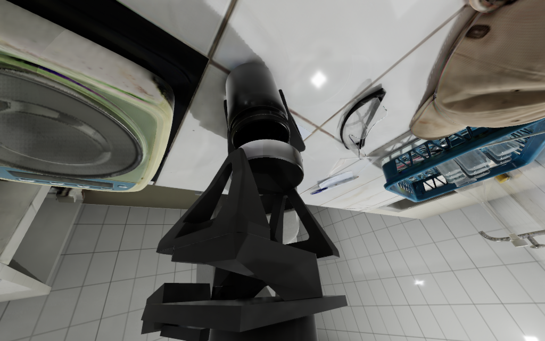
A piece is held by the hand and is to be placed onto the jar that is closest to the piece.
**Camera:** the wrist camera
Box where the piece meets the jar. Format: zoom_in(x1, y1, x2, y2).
zoom_in(210, 80, 320, 190)
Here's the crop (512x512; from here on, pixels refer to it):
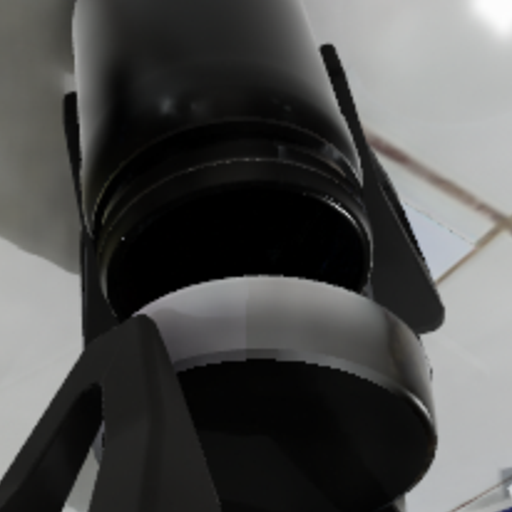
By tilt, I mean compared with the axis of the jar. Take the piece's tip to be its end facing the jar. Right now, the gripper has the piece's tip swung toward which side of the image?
Right
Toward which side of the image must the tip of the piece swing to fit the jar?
Left
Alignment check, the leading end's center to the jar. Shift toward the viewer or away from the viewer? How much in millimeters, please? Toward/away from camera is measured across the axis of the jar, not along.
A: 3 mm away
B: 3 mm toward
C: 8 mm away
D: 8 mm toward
B
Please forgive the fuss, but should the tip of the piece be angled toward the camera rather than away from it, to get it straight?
Yes
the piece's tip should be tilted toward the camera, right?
yes
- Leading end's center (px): (266, 389)
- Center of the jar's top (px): (242, 285)
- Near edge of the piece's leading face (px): (244, 272)
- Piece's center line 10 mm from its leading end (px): (265, 430)
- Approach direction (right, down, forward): [-0.19, -0.84, 0.51]
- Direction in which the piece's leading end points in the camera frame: [-0.01, -0.82, 0.57]
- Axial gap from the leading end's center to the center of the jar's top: 26 mm
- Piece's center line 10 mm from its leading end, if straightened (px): (274, 431)
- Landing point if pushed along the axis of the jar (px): (245, 292)
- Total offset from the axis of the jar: 3 mm
